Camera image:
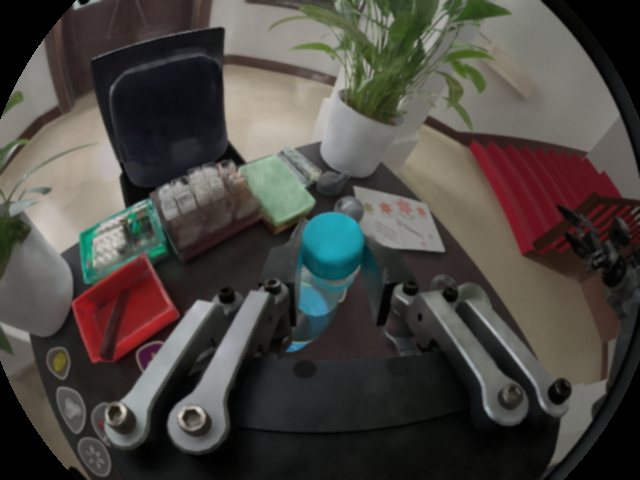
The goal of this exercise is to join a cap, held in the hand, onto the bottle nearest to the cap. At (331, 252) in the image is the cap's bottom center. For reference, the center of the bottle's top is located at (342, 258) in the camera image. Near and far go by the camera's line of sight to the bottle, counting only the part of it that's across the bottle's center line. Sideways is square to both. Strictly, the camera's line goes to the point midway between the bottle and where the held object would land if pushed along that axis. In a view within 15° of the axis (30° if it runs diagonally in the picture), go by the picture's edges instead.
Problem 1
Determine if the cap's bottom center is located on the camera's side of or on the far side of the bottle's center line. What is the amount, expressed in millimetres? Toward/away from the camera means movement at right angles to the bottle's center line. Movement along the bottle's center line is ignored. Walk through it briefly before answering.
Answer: Bottom at (331, 252), bottle at (342, 258)
Gap along the axis ≈ 8.3 mm
Pushed straight on, it lands at (326, 259)
Its miss has a component of 10.5 px towards the camera
Scale that way ≈ 1.46 px/mm
Offset = 10.5 / 1.46 = 7.2 mm
=> camera's side, 7.2 mm

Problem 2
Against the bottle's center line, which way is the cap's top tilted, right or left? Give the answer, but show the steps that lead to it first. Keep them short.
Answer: Bottom at (331, 252)
10 mm back along its center line: (332, 243)
If it were straight, that would be at (337, 243)
The difference has a component of 4.1 px left
At about 2.01 px/mm, that's 4.1 / 2.01 = 2.0 mm
Its top leans asin(2.0 / 10) = 12° that way, so its bottom points right
=> left

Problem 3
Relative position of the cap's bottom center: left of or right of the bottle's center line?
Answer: left

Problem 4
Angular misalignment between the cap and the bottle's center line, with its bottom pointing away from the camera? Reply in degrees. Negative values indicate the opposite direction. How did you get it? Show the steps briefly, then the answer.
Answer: Bottom at (331, 252)
10 mm back along its center line: (332, 243)
If it were straight, that would be at (337, 243)
The difference has a component of 2.3 px towards the camera
At about 1.62 px/mm, that's 2.3 / 1.62 = 1.4 mm
Its top leans asin(1.4 / 10) = 8° that way, so its bottom points away from the camera
=> 8

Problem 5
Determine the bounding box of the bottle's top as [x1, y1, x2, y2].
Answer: [322, 240, 361, 277]

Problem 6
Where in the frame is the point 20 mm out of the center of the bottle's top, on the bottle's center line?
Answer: (355, 240)

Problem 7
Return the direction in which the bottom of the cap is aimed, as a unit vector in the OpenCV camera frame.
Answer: [-0.02, 0.52, 0.85]
